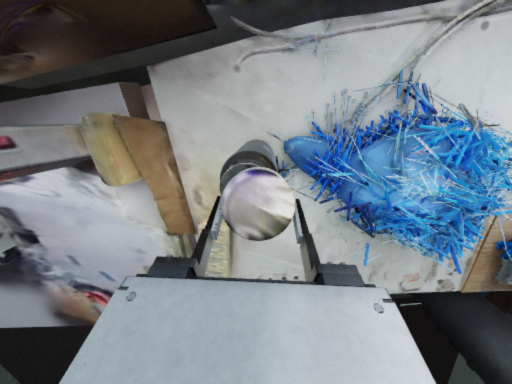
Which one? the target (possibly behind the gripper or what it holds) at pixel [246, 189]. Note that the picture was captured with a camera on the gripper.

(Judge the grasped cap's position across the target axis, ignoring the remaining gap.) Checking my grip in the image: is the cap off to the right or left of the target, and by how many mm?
Right, 15 mm
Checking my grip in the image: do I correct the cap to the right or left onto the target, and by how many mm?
Left, 15 mm
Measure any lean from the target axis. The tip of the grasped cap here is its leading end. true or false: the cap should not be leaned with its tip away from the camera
true
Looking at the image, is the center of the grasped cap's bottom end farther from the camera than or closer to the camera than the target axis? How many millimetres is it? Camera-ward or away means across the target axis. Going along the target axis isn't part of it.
Farther, 4 mm
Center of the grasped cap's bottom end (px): [258, 199]
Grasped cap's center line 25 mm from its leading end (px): [257, 206]
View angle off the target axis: 21 degrees
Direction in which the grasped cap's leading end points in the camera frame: [0.05, -0.22, 0.97]
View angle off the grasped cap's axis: 15 degrees
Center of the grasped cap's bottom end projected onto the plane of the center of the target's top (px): [258, 196]
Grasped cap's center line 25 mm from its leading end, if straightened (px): [257, 210]
